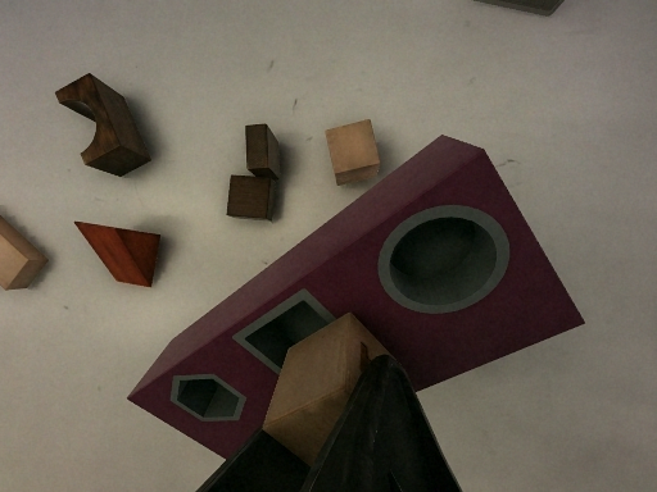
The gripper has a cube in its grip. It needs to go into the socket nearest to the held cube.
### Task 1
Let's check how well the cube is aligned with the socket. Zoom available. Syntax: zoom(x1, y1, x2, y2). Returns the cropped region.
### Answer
zoom(190, 142, 540, 492)
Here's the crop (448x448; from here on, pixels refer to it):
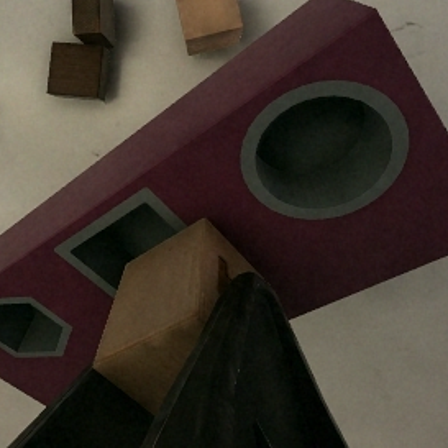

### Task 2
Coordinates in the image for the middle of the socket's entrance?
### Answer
(142, 260)

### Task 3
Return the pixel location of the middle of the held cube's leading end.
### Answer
(196, 273)

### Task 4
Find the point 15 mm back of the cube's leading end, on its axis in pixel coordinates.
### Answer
(192, 320)

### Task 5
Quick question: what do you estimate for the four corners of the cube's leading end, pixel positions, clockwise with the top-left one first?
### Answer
(125, 263), (205, 215), (270, 284), (190, 322)

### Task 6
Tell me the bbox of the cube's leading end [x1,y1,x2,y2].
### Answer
[125, 215, 270, 322]

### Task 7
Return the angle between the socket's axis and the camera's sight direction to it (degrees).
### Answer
48.5

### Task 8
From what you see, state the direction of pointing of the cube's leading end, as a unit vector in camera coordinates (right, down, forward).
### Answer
[0.12, -0.42, 0.90]

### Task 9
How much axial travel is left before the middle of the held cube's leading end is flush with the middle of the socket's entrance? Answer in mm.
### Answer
1.6 mm

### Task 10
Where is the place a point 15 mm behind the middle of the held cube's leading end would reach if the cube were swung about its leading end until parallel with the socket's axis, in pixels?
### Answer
(194, 322)

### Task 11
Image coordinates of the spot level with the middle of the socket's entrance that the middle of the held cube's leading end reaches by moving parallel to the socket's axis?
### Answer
(197, 269)

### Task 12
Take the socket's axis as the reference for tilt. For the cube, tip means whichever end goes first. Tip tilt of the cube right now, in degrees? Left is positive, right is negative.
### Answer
-2.4°

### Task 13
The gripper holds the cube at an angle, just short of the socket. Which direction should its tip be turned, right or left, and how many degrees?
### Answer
Left, 2.4 degrees

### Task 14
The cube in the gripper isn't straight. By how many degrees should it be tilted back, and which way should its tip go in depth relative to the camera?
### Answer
2.2°, tip toward the camera

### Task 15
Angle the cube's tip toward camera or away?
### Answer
toward
